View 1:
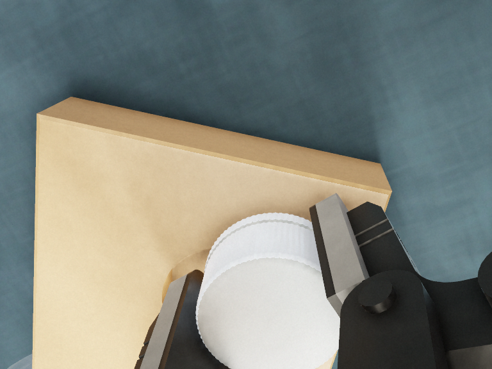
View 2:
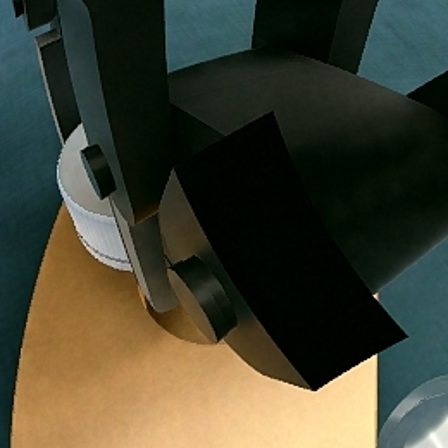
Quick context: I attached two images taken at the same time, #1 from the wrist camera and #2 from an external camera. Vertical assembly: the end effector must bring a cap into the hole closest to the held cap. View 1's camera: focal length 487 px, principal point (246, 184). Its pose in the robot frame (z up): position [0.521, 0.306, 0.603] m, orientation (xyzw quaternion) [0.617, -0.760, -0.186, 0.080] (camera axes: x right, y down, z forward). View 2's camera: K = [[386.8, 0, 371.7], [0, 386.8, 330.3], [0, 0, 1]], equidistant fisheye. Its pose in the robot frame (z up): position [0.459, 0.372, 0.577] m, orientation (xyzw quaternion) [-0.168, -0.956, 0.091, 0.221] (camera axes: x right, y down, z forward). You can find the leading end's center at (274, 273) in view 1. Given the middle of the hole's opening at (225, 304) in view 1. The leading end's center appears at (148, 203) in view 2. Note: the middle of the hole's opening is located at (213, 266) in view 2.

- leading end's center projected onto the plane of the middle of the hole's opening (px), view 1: (275, 260)
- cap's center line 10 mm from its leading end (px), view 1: (274, 299)
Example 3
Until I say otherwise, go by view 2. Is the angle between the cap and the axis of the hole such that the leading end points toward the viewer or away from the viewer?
toward
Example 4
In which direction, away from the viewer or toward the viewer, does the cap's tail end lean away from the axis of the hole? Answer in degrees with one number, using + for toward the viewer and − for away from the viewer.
-4.1
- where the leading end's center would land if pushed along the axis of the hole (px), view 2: (151, 218)
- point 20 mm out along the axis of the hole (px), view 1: (212, 359)
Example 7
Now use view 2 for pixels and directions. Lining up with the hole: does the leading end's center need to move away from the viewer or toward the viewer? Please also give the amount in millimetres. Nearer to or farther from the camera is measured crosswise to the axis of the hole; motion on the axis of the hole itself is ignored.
14 mm toward
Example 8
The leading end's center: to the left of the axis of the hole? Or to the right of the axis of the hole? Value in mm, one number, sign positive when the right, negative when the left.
-13
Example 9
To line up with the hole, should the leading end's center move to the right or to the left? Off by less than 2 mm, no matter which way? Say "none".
right
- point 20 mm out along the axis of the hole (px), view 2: (217, 218)
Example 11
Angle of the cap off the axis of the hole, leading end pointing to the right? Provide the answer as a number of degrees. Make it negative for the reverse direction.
-0.8
